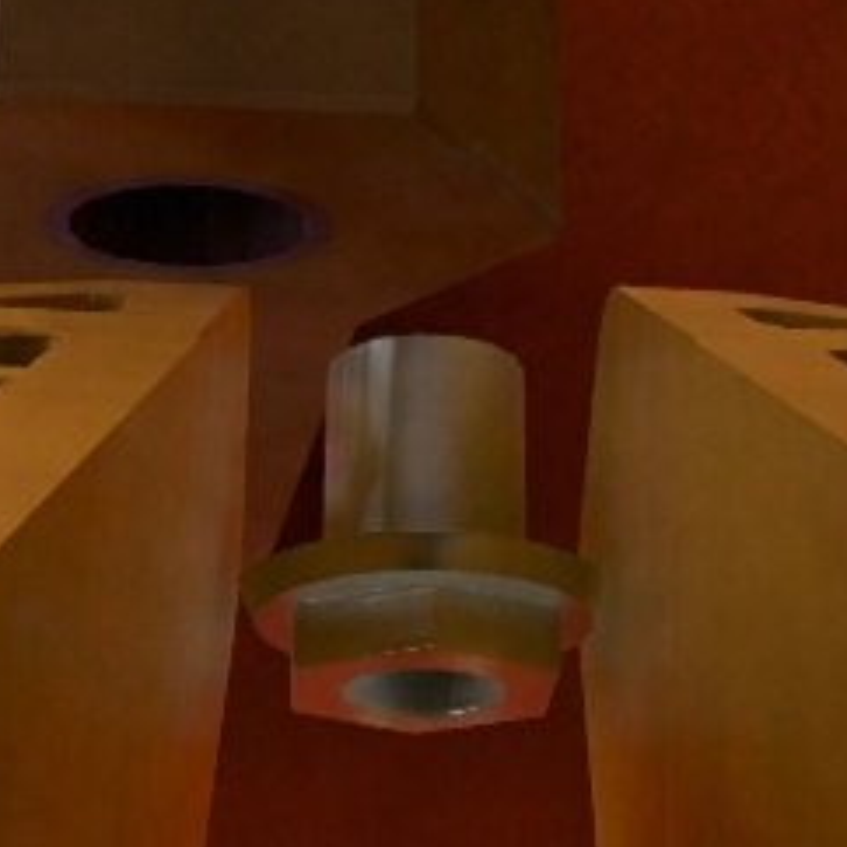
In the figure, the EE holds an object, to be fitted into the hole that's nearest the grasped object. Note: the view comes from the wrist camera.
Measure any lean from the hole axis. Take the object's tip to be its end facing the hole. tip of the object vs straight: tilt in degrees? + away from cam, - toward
+5°
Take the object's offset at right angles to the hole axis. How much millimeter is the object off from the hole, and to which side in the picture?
9.9 mm to the right
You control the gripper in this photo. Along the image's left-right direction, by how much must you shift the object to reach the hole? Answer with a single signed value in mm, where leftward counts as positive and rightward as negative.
+9.9 mm
